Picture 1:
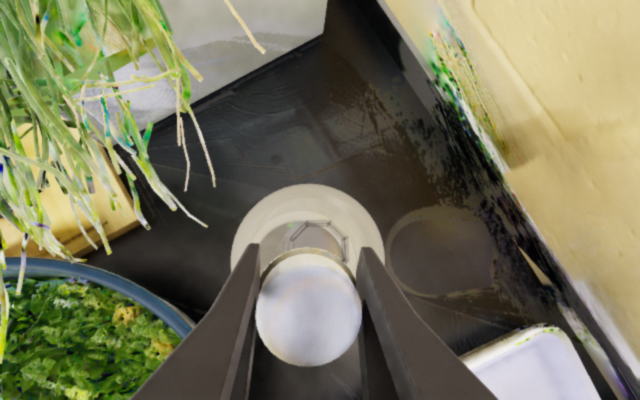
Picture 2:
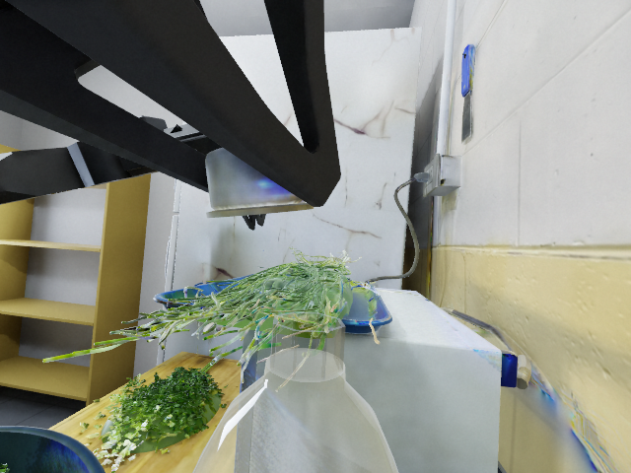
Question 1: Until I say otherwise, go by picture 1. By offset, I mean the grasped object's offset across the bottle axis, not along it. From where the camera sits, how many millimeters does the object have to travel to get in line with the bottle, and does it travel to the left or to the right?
6.5 mm, to the right
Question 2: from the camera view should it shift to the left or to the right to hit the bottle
to the right
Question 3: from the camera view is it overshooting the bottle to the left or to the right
to the left
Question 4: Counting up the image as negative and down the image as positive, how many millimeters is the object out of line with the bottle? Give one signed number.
+18.1 mm
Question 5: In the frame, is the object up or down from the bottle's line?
It's down from the line in the frame.
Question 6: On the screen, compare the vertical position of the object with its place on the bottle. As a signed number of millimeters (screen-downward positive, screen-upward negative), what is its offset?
+18.1 mm
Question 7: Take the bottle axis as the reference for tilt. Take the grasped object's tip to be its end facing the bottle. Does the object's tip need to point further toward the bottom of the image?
Yes
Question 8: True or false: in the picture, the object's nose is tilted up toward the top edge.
True
